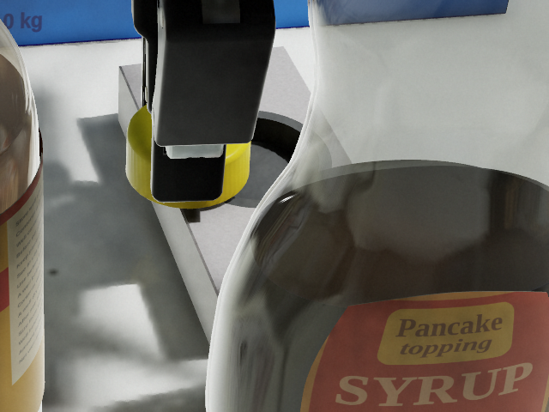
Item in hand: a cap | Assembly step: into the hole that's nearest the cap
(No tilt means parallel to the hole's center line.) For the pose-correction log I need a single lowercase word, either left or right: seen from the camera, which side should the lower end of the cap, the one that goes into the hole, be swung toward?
left
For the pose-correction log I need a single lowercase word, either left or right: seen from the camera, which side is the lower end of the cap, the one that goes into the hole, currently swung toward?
right
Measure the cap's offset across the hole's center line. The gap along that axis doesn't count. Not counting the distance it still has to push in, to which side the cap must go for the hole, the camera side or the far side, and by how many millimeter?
To the far side, 10 mm.
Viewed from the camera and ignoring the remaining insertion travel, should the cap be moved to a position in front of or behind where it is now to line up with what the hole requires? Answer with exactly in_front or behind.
behind
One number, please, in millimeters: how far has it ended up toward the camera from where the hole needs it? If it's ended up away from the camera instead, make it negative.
+10 mm
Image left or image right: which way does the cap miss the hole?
Image left
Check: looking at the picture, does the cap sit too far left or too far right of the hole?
Too far left
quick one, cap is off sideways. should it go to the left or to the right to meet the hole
to the right
